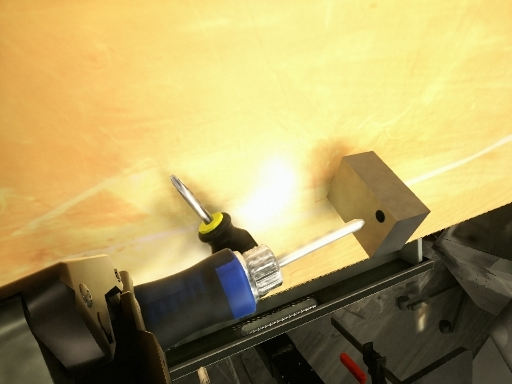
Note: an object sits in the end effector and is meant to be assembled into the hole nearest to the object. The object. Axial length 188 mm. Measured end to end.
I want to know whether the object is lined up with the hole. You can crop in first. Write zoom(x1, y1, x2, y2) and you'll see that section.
zoom(320, 170, 420, 270)
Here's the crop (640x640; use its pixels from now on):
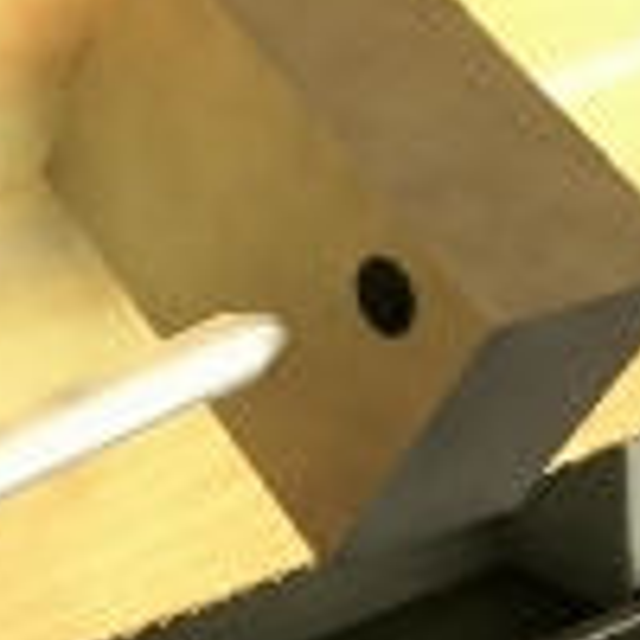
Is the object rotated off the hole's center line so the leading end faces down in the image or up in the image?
up
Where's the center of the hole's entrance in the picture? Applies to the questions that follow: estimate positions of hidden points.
[384, 296]
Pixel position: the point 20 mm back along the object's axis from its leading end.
[87, 415]
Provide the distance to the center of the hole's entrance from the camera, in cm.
20.8 cm
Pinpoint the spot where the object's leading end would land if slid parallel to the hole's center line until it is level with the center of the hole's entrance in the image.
[408, 292]
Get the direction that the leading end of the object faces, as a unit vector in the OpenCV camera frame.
[0.90, -0.35, 0.24]
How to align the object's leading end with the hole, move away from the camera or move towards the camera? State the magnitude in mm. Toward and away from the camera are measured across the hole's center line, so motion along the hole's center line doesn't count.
away, 3.3 mm
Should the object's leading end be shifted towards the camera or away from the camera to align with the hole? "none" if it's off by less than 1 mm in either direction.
away
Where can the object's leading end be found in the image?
[274, 330]
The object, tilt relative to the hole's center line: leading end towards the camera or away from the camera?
towards
